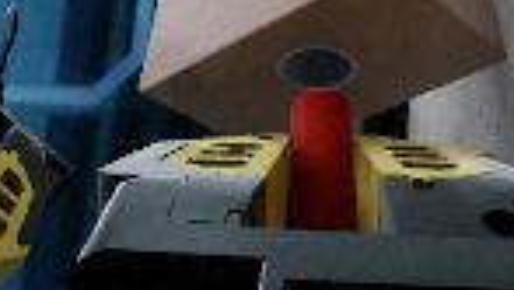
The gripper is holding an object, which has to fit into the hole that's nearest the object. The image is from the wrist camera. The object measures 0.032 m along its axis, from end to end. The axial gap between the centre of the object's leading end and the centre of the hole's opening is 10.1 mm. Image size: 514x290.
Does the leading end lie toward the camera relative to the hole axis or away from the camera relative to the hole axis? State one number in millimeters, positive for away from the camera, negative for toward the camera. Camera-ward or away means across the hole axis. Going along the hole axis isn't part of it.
1.6
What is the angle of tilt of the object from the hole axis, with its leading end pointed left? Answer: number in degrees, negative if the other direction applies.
-1
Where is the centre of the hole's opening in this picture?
(316, 68)
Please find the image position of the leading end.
(323, 108)
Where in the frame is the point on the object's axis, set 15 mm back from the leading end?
(322, 165)
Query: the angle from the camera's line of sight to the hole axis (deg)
58
